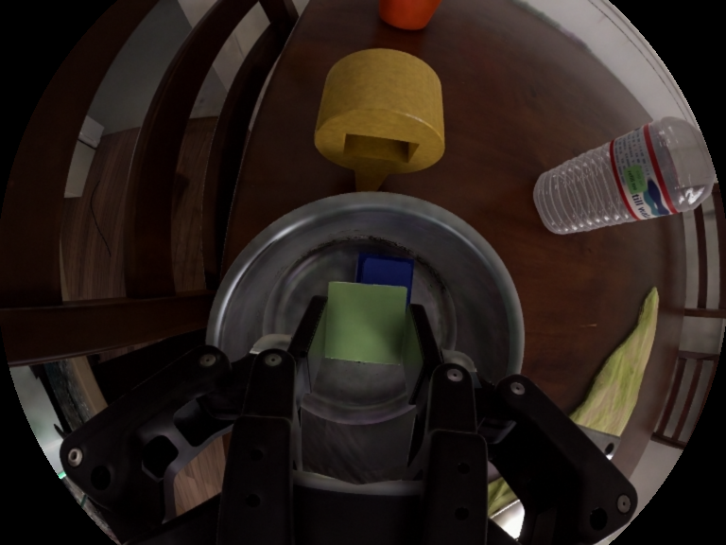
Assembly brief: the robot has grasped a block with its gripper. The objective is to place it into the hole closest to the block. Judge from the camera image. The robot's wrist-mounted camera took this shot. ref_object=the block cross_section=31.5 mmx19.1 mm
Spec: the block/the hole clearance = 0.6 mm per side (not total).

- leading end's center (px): (369, 284)
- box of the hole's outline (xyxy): [342, 133, 419, 163]
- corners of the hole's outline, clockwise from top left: (343, 133), (419, 143), (408, 163), (342, 154)
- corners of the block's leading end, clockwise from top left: (328, 281), (338, 281), (404, 286), (407, 287)
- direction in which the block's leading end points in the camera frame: [0.07, -1.00, 0.03]
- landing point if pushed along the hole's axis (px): (379, 153)

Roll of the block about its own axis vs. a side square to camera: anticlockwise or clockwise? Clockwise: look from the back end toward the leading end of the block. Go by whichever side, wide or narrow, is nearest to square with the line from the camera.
anticlockwise

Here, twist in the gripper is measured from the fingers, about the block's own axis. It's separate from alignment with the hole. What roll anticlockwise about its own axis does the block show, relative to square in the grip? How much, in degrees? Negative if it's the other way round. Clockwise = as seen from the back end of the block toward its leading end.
6

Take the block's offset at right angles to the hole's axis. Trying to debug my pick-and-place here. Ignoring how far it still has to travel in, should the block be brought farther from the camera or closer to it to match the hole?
Closer

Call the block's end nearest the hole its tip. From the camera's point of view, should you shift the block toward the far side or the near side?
The near side

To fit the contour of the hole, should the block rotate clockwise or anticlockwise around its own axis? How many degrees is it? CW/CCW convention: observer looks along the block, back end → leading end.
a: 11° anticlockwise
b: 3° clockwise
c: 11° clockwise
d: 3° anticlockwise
c

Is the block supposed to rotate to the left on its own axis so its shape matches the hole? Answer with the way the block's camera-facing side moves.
no
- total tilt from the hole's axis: 1°
